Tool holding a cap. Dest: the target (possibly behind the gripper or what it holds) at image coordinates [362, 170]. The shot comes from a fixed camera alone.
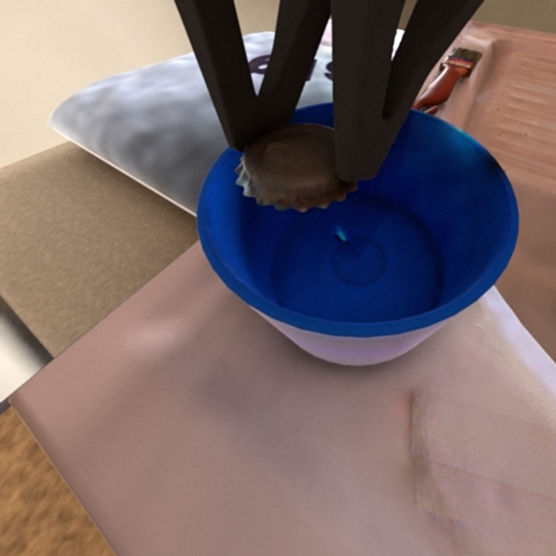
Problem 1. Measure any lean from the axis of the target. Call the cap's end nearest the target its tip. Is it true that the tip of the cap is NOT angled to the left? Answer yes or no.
no

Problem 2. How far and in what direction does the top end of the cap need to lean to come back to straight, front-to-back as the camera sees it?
2° toward the camera

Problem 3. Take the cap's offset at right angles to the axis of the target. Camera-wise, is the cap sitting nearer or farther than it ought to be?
nearer

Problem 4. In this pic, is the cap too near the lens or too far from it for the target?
Too near

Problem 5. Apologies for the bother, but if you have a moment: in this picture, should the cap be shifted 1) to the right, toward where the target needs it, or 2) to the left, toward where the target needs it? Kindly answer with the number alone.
1
